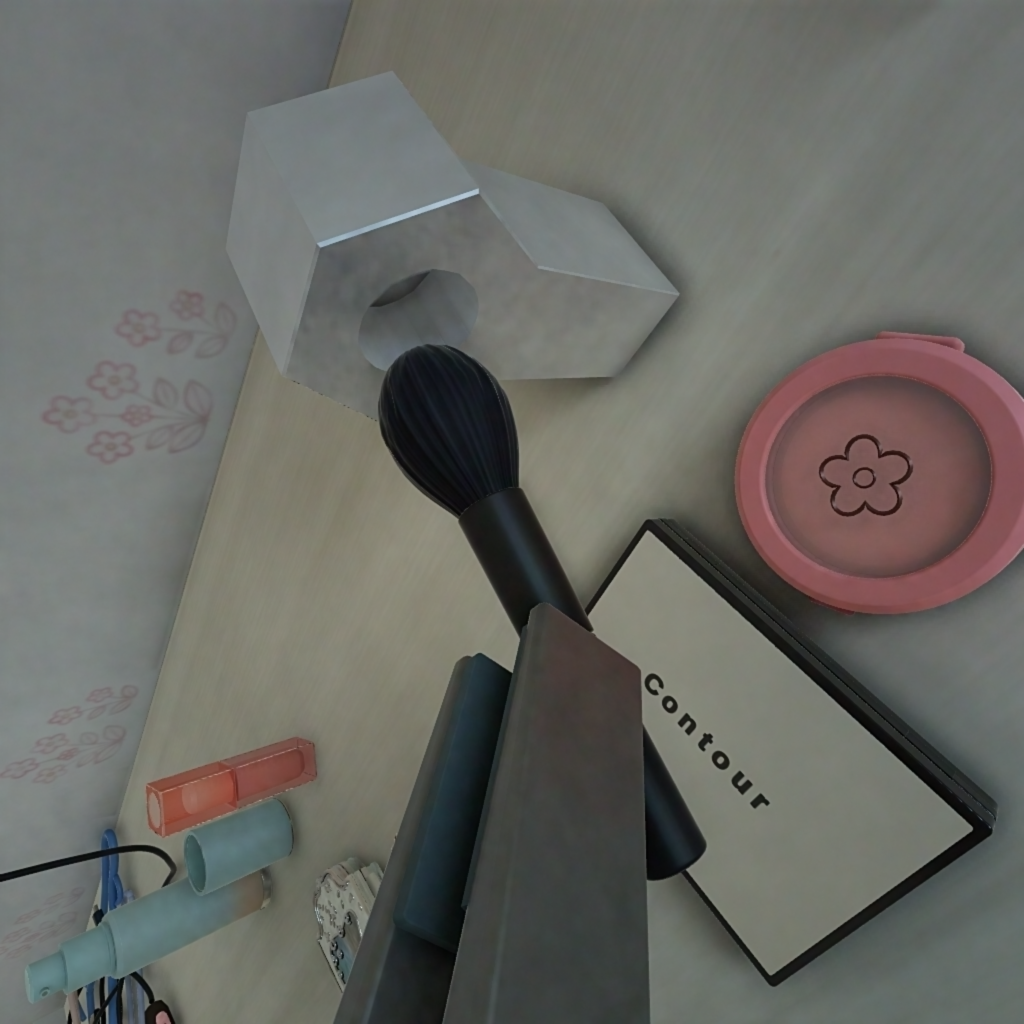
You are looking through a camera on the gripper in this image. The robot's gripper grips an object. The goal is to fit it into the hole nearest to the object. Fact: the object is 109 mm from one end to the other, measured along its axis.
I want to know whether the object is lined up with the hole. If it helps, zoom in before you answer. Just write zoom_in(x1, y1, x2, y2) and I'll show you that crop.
zoom_in(140, 220, 730, 810)
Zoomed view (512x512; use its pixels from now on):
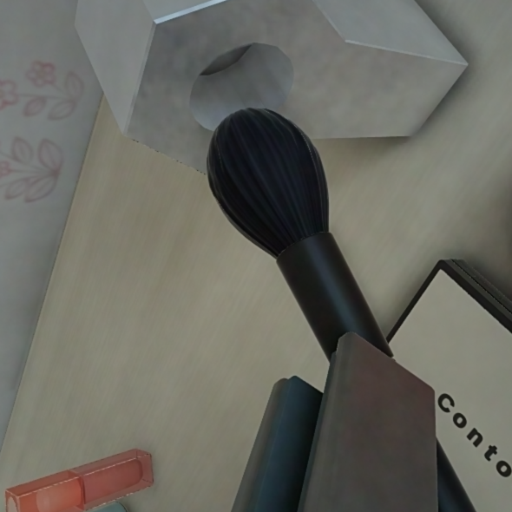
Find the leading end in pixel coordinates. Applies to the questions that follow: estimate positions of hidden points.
[237, 119]
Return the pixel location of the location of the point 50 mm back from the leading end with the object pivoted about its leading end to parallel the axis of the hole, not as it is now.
[329, 283]
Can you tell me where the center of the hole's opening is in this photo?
[243, 90]
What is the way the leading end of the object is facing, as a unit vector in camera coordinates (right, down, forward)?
[-0.45, -0.85, 0.28]
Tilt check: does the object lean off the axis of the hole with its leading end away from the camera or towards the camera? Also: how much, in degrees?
Towards, 7°
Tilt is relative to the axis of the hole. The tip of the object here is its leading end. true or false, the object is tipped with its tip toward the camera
true
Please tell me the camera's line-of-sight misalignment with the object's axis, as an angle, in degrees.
58°
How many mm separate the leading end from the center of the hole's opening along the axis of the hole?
4.9 mm
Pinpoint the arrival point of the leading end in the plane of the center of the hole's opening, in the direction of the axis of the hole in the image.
[229, 106]
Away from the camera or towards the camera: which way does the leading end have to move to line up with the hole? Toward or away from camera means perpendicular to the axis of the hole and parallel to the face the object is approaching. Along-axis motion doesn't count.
Towards
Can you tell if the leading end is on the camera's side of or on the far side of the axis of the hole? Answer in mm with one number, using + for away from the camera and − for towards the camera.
2.1
